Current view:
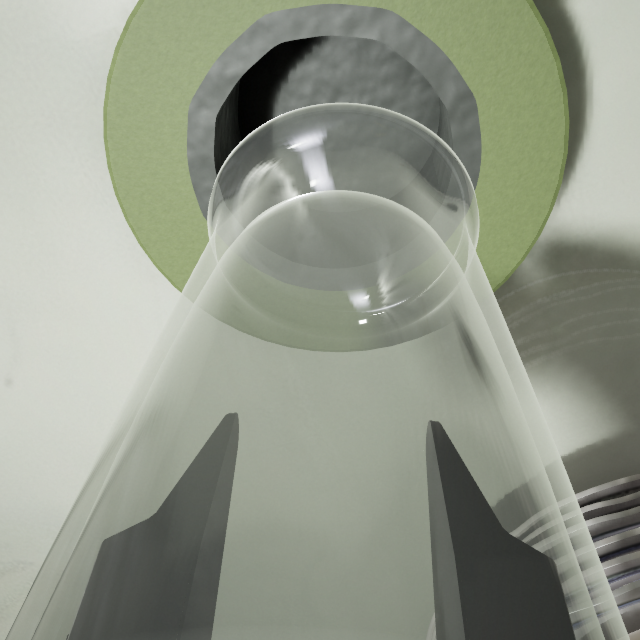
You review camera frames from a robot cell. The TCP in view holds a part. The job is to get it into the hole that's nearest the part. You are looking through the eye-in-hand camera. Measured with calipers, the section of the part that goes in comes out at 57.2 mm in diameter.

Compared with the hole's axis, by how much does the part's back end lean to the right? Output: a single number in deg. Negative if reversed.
1

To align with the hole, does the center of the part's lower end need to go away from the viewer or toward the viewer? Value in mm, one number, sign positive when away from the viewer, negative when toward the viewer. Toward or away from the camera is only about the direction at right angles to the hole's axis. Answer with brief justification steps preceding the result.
Leading end at [342, 221], hole at [332, 160]
Gap along the axis ≈ 31.0 mm
Pushed straight in, it lands at [346, 172]
Its miss has a component of 10.4 px away from the viewer
Scale that way ≈ 3.85 px/mm
Offset = 10.4 / 3.85 = 2.7 mm
Final answer: -2.7

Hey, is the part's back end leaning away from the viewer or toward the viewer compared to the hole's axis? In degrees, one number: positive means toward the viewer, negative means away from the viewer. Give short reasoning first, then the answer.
If it were straight, the part would be seen about 23° from end-on
It's seen about 35° from end-on
Its back end leans 35 - 23 = 12° away from the viewer, so its leading end points toward the viewer
Final answer: -12
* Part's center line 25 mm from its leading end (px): [339, 297]
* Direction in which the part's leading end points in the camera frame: [0.05, -0.68, 0.73]
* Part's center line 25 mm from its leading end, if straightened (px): [338, 274]
